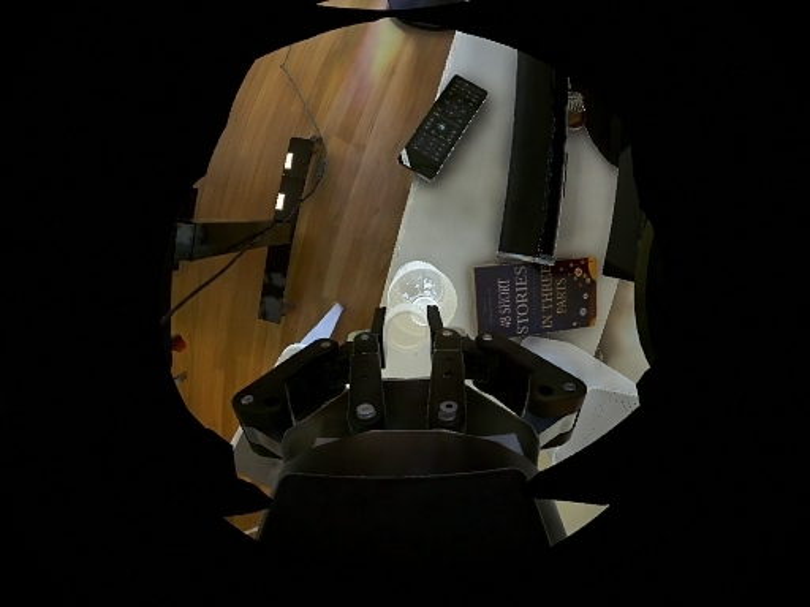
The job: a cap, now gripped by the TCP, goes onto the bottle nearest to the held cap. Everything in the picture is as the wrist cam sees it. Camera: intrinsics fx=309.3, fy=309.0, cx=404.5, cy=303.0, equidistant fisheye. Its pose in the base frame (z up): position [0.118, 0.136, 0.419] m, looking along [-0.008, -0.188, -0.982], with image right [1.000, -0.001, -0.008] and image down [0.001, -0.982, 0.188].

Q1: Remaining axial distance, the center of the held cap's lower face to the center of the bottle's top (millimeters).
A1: Unclear when looking along the axis: probably 29 to 53 mm. A look from the side would settle it.
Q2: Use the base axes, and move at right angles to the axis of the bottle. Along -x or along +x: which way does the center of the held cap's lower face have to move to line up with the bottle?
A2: +x
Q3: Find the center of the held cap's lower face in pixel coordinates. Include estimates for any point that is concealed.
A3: (406, 325)
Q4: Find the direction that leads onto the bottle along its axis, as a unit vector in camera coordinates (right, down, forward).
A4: [0.01, -0.19, 0.98]
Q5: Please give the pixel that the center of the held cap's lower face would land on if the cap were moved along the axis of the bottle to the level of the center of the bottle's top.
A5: (407, 308)
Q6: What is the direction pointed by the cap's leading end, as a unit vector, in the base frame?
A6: [-0.01, 0.08, -1.00]
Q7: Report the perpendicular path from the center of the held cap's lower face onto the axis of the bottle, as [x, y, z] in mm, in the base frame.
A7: [13.9, -3.0, 0.0]
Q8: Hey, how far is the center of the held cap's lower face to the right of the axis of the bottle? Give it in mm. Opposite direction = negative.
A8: -14
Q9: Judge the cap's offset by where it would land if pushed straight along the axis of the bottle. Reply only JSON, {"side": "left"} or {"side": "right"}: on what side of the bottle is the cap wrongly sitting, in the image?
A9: {"side": "left"}
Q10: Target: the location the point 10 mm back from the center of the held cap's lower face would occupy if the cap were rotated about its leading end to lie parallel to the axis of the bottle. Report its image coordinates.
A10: (406, 329)
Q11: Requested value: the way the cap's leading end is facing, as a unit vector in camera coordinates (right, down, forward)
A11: [0.00, -0.26, 0.97]
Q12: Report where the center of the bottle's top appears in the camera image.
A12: (425, 312)
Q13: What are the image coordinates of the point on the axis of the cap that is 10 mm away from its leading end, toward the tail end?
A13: (407, 330)
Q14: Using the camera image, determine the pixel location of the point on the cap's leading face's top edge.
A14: (406, 302)
